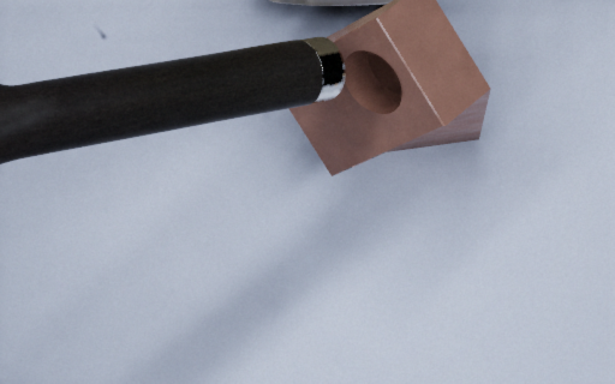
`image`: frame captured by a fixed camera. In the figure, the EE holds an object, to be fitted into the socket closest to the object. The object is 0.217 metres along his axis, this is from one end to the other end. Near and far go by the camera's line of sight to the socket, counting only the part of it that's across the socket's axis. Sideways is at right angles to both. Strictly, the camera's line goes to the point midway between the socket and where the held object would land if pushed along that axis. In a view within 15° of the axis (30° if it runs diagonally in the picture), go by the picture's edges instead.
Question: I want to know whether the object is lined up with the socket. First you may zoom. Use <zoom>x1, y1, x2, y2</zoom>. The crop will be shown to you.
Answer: <zoom>130, 0, 460, 330</zoom>
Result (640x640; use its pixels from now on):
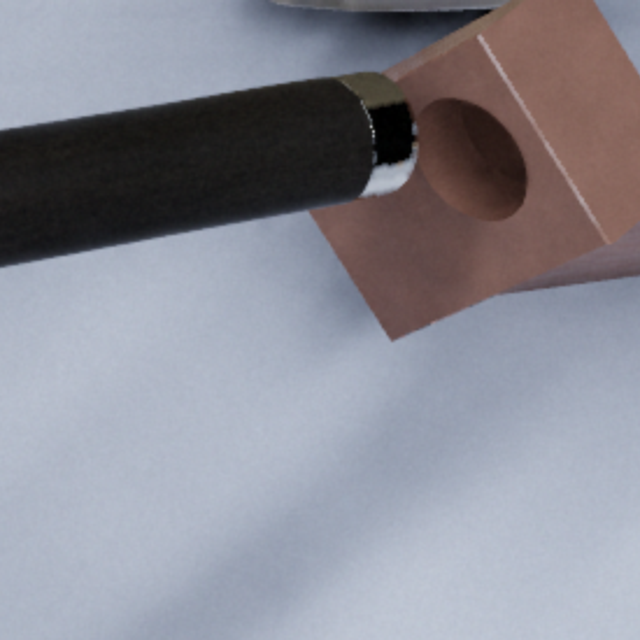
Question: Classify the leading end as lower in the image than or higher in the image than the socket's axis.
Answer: Higher
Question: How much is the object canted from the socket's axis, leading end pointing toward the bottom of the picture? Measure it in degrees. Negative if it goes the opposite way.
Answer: +20.5
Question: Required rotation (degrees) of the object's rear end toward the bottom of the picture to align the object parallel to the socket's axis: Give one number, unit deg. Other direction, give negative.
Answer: +20.5
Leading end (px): x=383, y=131
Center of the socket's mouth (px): x=469, y=159
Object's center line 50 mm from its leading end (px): x=104, y=179
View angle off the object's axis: 52.4°
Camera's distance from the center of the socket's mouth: 51.4 cm
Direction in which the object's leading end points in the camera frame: [0.79, -0.18, 0.59]
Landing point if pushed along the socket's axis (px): x=436, y=92
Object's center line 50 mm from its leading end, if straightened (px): x=166, y=288
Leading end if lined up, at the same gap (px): x=417, y=199
